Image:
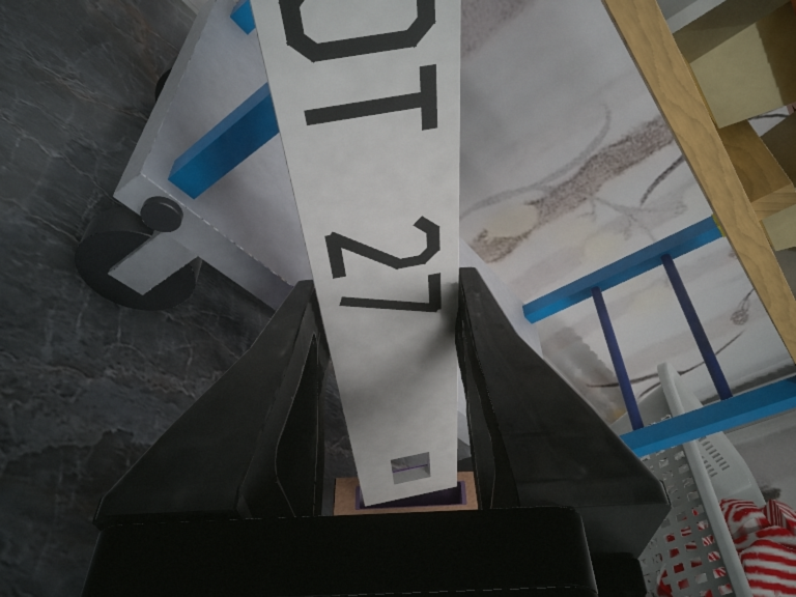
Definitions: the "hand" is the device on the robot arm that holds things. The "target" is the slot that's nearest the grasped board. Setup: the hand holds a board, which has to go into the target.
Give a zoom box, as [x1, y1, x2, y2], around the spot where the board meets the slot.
[250, 250, 570, 570]
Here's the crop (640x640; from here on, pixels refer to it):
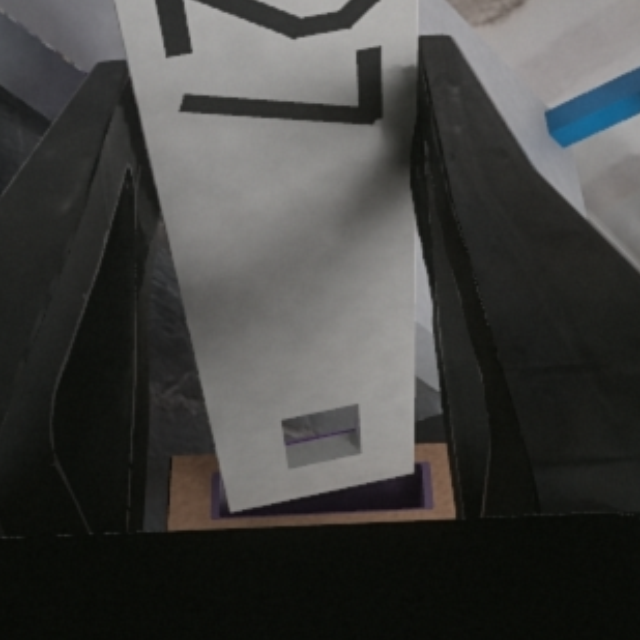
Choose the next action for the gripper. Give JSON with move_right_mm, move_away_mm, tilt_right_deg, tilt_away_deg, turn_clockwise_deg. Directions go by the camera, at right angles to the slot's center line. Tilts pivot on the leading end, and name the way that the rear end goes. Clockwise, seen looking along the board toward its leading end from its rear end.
{"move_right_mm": 0.0, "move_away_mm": 0.2, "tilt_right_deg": -1, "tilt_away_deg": -1, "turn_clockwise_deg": 10}
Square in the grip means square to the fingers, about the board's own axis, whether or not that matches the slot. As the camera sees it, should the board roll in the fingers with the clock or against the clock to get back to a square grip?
with the clock
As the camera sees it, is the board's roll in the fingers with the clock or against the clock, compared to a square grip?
against the clock
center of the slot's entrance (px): (321, 490)
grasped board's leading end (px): (319, 480)
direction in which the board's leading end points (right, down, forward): [0.06, 0.69, 0.72]
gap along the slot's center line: 4.4 mm
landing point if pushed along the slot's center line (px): (321, 491)
